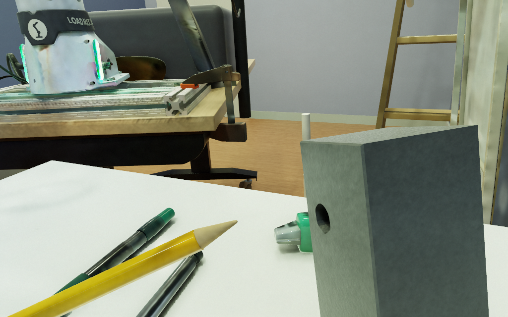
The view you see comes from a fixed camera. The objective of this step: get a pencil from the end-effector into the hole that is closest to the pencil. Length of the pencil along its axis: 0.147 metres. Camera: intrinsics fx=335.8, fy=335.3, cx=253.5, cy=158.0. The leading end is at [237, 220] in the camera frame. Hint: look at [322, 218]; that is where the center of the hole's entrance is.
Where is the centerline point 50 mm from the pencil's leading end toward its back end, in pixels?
[99, 285]
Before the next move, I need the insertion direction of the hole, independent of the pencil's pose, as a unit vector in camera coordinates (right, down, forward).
[0.95, -0.16, 0.26]
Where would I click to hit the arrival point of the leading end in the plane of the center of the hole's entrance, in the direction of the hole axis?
[314, 204]
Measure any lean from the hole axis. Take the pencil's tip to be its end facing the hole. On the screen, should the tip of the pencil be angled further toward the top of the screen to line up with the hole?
No
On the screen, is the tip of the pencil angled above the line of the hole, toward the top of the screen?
Yes
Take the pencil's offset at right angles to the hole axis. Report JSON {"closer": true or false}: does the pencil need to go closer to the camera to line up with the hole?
{"closer": true}
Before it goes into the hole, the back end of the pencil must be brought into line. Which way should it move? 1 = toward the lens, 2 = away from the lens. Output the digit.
1
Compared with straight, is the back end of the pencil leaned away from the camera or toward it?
Away from the camera
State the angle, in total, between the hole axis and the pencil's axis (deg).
23°
